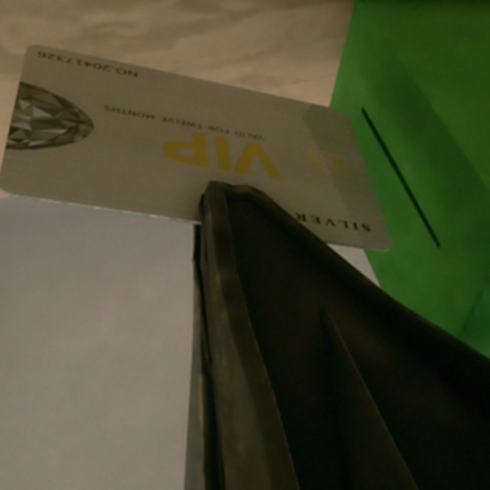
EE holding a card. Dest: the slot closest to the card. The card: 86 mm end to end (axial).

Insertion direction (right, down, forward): [0.96, -0.07, 0.28]
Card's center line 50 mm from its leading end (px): (173, 138)

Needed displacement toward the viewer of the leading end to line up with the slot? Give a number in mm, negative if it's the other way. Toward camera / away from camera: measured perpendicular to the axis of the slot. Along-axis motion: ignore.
-5.5

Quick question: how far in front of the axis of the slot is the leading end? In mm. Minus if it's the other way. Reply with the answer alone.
+5.5
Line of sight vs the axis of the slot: 64 degrees
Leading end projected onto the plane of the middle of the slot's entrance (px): (406, 172)
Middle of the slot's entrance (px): (397, 170)
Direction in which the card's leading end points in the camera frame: [0.94, 0.15, 0.30]

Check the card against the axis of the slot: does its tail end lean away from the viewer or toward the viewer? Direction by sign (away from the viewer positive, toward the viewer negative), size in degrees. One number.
-1
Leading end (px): (368, 174)
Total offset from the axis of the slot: 5.5 mm
